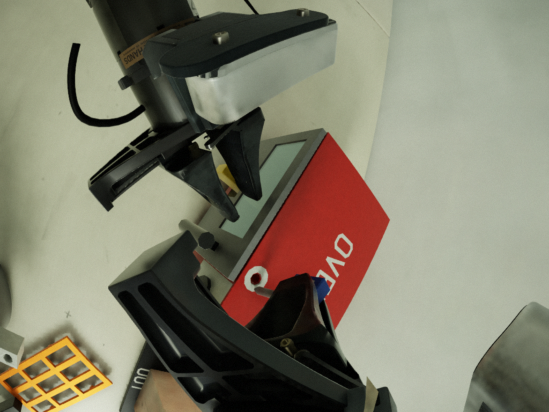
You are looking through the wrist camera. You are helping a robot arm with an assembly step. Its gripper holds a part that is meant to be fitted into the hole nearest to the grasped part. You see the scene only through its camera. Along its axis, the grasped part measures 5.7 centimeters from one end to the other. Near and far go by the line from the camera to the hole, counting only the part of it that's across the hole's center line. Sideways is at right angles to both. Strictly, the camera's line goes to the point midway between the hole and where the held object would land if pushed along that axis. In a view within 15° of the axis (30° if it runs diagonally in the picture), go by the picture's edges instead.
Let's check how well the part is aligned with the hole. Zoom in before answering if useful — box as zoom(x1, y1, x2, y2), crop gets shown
zoom(200, 230, 300, 330)
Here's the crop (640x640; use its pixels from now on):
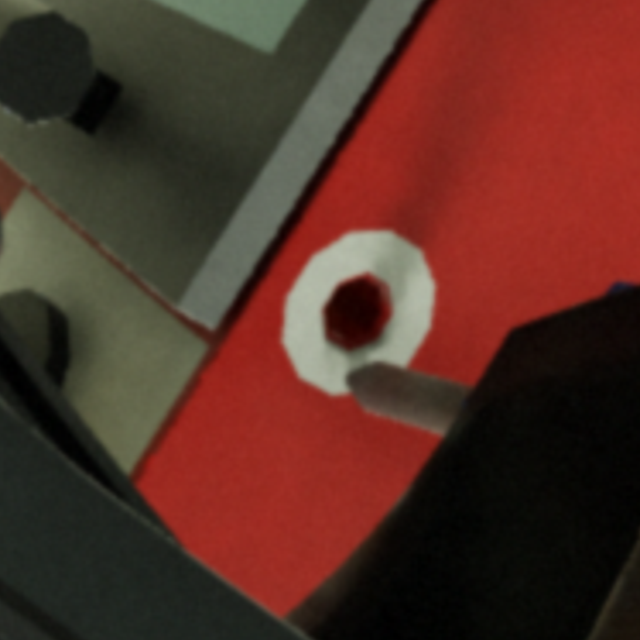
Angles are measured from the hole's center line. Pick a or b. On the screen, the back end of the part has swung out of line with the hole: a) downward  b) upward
b
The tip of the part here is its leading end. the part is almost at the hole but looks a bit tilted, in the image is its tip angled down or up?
its tip is angled down.
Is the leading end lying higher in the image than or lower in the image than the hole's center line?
Lower
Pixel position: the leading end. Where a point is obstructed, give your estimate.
(351, 379)
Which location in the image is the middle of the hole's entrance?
(360, 313)
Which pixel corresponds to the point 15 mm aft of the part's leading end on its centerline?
(429, 402)
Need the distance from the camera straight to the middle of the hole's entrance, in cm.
18.9 cm
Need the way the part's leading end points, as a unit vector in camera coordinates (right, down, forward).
[-0.63, 0.09, 0.78]
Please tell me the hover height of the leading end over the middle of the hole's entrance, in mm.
1.0 mm
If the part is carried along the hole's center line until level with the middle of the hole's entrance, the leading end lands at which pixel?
(347, 375)
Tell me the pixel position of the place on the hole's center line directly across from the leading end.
(365, 316)
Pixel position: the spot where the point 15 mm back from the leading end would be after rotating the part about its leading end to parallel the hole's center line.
(420, 428)
